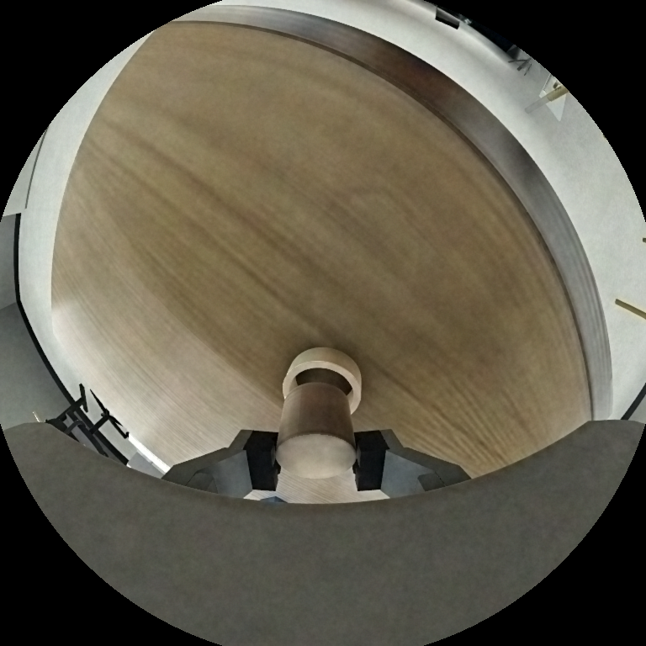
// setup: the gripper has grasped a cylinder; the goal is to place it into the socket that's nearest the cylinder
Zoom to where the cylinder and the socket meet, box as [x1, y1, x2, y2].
[210, 280, 400, 470]
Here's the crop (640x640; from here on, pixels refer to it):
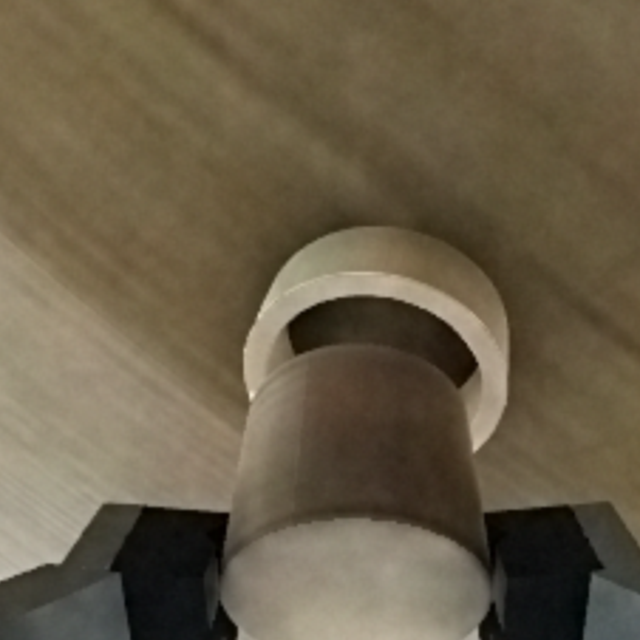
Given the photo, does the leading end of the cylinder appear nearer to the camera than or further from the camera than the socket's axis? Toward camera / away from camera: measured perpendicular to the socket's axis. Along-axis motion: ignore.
Nearer
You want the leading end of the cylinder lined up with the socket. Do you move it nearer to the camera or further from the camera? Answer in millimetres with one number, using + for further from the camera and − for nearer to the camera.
+4.1
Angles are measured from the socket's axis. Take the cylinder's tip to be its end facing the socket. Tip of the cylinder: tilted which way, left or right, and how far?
8° to the left
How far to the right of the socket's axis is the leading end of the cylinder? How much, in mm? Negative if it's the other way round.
-0.9
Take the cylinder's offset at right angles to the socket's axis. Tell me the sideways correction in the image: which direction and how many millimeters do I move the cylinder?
Right, 0.9 mm
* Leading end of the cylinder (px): (358, 427)
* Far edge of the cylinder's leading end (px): (342, 498)
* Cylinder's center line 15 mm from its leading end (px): (357, 510)
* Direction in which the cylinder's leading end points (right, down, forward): [-0.01, -0.37, 0.93]
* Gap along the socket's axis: 13.8 mm
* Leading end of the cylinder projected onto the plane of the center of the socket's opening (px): (372, 365)
